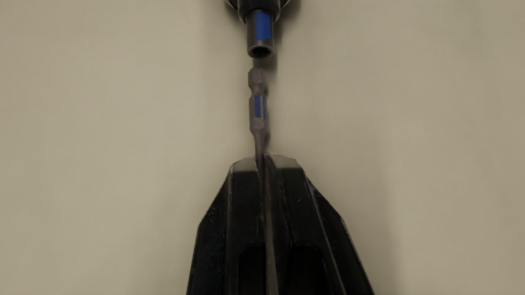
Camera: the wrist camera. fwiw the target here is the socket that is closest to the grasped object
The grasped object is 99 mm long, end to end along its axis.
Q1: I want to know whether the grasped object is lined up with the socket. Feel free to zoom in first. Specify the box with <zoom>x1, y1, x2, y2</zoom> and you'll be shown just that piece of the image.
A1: <zoom>220, 40, 340, 160</zoom>
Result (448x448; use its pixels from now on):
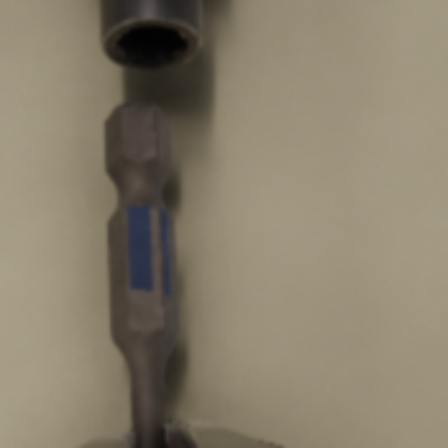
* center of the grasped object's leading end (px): (136, 113)
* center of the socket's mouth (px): (152, 46)
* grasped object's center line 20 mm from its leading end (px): (143, 287)
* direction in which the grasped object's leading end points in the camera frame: [-0.04, -0.97, 0.25]
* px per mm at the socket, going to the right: 9.9
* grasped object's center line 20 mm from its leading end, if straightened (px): (142, 290)
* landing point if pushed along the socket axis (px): (135, 88)
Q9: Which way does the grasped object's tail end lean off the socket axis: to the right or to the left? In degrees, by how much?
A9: right, 0.3 degrees
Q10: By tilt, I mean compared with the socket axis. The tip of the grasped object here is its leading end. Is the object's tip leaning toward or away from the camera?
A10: It's leaning away from the camera.
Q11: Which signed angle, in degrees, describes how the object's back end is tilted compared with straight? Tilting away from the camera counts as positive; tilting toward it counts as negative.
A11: -2.4°
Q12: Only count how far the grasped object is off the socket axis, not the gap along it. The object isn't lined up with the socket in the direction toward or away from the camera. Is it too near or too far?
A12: Too far
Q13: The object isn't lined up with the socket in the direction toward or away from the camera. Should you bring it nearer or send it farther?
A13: Nearer
